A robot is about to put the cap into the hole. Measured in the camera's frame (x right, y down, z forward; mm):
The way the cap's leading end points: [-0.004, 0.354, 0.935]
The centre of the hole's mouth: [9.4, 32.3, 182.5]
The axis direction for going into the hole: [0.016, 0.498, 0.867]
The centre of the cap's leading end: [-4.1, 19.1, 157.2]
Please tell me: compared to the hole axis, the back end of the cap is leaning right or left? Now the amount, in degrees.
1° right
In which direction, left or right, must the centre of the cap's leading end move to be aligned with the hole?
right
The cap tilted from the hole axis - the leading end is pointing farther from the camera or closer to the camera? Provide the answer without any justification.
farther
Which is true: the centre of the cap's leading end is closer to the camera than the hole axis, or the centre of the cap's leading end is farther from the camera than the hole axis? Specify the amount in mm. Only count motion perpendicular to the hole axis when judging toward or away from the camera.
1.2 mm closer
